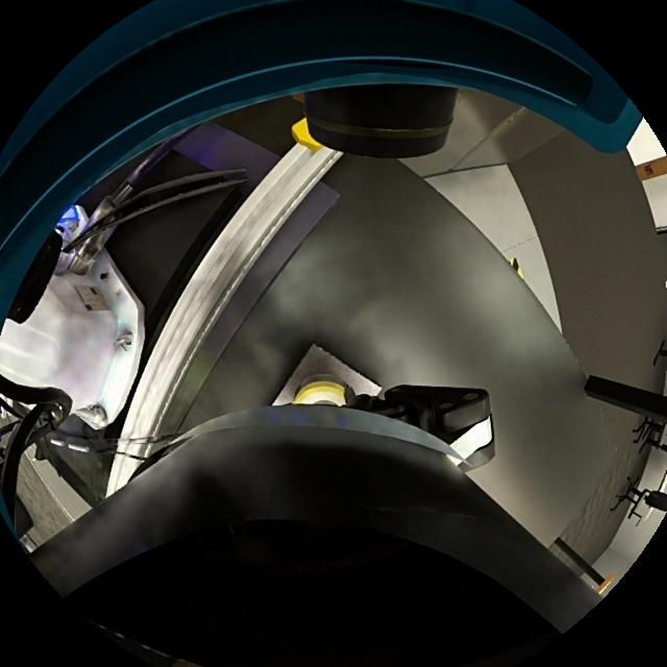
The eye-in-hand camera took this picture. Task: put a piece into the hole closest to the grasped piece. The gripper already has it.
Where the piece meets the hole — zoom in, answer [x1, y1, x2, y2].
[270, 340, 390, 460]
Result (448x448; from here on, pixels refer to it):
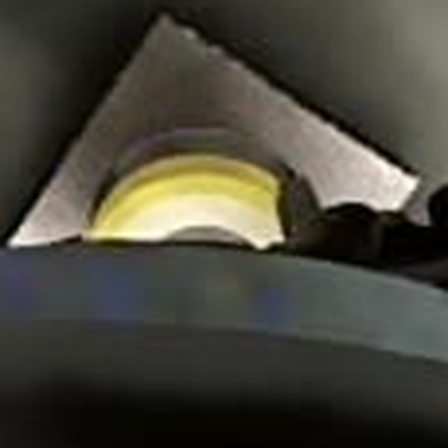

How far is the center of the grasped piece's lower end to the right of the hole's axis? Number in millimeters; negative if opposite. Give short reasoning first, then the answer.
Leading end at (204, 253), hole at (201, 225)
Gap along the axis ≈ 14.9 mm
Pushed straight in, it lands at (199, 226)
Its miss has a component of 1.6 px left
Scale that way ≈ 4.9 px/mm
Offset = 1.6 / 4.9 = 0.3 mm
=> -0.3

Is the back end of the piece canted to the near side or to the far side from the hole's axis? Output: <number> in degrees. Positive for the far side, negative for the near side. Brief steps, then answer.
If it were straight, the piece would be seen about 22° from end-on
It's seen about 20° from end-on
Its back end leans 22 - 20 = 2° to the near side, so its leading end points to the far side
=> -2

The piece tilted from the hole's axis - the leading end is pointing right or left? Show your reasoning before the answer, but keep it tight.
Leading end at (204, 253)
10 mm back along its center line: (203, 272)
If it were straight, that would be at (208, 273)
The difference has a component of 4.6 px left
At about 5.56 px/mm, that's 4.6 / 5.56 = 0.8 mm
Its back end leans asin(0.8 / 10) = 5° that way, so its leading end points right
=> right
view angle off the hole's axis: 20°
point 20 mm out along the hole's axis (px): (207, 262)
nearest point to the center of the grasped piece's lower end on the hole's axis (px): (206, 252)
